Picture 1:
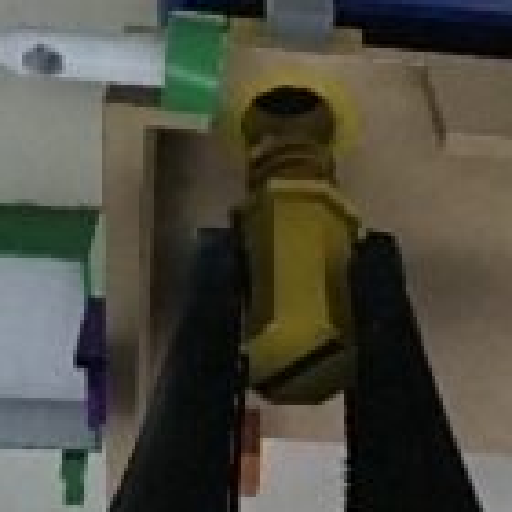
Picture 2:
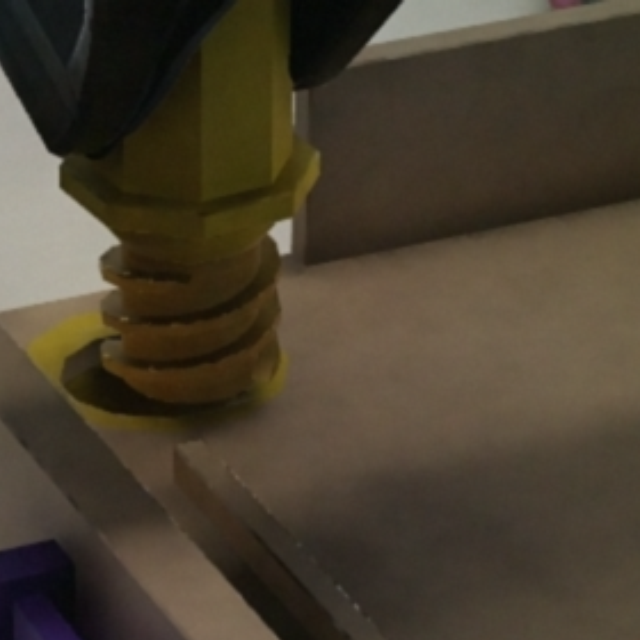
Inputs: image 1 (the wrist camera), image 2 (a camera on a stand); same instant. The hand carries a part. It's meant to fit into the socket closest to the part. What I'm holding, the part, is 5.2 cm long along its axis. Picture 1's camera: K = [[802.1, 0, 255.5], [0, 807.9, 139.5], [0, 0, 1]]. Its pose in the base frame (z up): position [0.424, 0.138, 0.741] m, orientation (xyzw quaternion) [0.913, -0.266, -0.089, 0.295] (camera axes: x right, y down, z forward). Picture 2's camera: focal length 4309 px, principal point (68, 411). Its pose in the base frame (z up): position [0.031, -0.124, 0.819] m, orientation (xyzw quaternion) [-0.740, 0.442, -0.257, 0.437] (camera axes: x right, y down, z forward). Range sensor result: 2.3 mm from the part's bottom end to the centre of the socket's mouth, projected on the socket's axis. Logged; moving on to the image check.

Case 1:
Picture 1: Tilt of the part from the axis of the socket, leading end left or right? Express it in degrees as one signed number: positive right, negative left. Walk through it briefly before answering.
Leading end at (290, 161)
50 mm back along its center line: (297, 355)
If it were straight, that would be at (300, 357)
The difference has a component of 2.0 px left
At about 6.43 px/mm, that's 2.0 / 6.43 = 0.3 mm
Its back end leans asin(0.3 / 50) = 0° that way
Final answer: 0

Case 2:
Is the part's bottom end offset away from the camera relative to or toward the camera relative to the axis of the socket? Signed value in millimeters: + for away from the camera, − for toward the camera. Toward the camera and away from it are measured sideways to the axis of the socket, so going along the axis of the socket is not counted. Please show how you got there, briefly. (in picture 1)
Picture 1: leading end at (290, 161), socket at (288, 129)
Picture 2: leading end at (190, 371), socket at (155, 366)
Let g be the gap along the axis, d the offset away from picture 1's camera, and s the offset to the right in picture 1
s ≈ 0.1 mm
In picture 1 it looks 6.5 mm out along the axis: 0.58 g + 0.82 d = 6.5
In picture 2 it looks -0.5 mm out along the axis: 0.88 g - 0.4 d + 0.26 s = -0.5
Solving: g = 2.3 mm, d = 6.3 mm
Final answer: 6.3

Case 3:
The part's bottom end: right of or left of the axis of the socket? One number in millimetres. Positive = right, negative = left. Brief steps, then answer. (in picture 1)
Leading end at (290, 161), socket at (288, 129)
Gap along the axis ≈ 2.3 mm
Pushed straight in, it lands at (290, 154)
Its miss has a component of 0.5 px right
Scale that way ≈ 4.85 px/mm
Offset = 0.5 / 4.85 = 0.1 mm
Final answer: 0.1
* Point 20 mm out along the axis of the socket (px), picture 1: (291, 193)
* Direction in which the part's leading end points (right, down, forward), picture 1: [0.01, -0.58, 0.81]
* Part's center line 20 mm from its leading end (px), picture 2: (189, 194)
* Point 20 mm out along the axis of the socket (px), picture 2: (155, 192)
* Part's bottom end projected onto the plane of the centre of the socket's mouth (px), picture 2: (190, 391)
